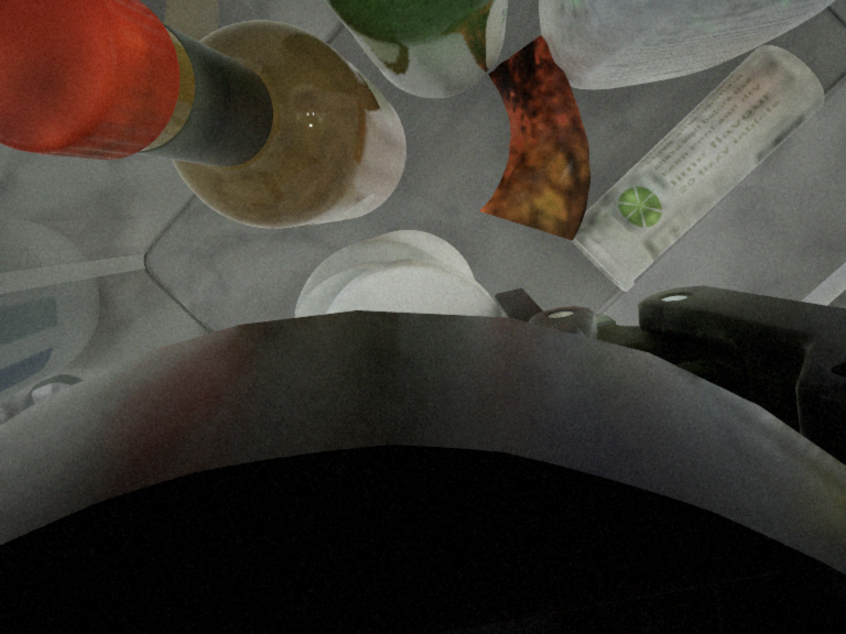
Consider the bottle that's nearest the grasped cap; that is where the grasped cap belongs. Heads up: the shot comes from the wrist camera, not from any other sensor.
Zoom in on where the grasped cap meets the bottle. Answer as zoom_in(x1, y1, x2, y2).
zoom_in(150, 180, 570, 600)
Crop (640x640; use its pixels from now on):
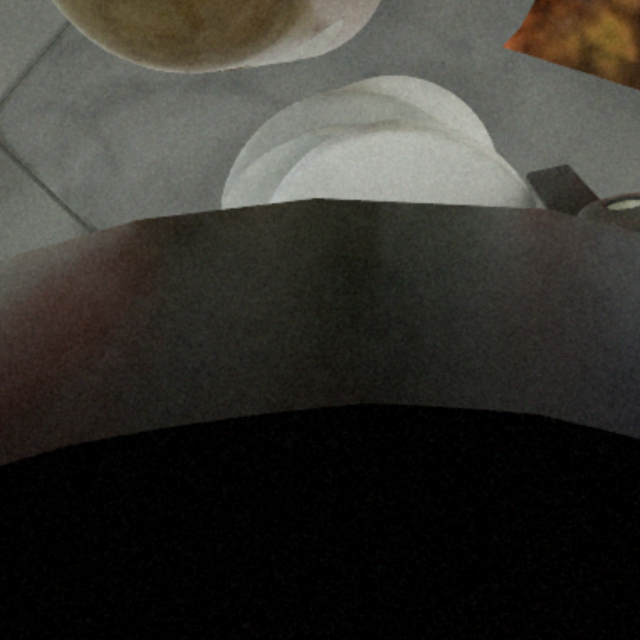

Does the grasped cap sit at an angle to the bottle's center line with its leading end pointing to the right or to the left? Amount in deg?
6 degrees left

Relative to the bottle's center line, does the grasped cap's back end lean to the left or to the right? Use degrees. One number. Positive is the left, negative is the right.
-6

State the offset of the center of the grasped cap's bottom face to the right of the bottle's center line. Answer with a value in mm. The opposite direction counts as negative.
12.3

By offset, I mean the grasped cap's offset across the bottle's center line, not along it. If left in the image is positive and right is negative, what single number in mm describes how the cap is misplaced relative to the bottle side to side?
-12.3 mm
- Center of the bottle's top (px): (332, 255)
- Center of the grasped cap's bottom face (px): (402, 263)
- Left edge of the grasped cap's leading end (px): (257, 263)
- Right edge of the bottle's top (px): (454, 258)
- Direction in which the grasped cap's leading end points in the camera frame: [0.00, -0.19, 0.98]
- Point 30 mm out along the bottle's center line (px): (293, 300)
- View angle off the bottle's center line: 16 degrees
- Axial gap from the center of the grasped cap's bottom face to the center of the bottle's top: 3.8 mm
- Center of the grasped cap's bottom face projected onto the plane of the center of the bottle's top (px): (405, 258)
